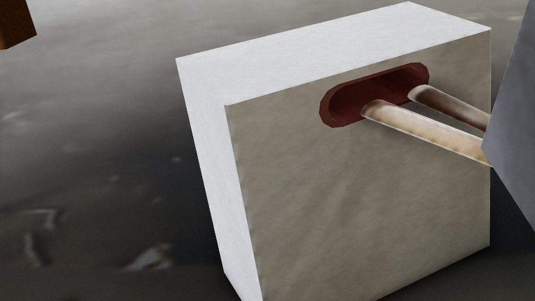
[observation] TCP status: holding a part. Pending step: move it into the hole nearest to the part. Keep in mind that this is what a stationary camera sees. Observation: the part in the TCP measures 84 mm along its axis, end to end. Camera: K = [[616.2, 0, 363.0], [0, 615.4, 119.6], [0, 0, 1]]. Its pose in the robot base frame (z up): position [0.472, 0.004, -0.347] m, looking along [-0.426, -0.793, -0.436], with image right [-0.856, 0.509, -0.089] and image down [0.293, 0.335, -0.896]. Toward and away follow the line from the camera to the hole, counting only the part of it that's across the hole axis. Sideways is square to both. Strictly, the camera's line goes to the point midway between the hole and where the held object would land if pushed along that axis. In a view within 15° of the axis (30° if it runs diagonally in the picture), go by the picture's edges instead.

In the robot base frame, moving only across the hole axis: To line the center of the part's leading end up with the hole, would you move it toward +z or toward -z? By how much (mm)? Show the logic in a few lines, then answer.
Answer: Move toward the bottom of the picture ≈ 1.1 mm, along [0.66, 0.00, -0.76]
Move away from the viewer ≈ -4.5 mm, along [-0.76, 0.00, -0.66]
z: 1.1 × -0.76 + -4.5 × -0.66 = 2.1 mm
Final answer: 2.1 mm +z
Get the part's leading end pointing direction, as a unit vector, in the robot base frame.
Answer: [0.06, -1.00, -0.04]
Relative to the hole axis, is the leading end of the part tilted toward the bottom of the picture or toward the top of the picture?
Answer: Down
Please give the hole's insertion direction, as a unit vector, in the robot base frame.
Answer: [0.00, -1.00, 0.00]
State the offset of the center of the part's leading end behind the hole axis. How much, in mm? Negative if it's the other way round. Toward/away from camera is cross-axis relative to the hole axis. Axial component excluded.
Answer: 4.5
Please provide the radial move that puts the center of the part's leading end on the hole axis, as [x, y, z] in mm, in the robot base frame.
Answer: [4.1, 0.0, 2.2]
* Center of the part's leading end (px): (394, 99)
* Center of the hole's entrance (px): (376, 94)
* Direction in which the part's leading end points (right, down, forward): [-0.56, -0.28, 0.78]
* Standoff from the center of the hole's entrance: 1.6 mm
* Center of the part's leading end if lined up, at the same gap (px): (379, 96)
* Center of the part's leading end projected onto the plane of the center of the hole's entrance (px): (391, 97)
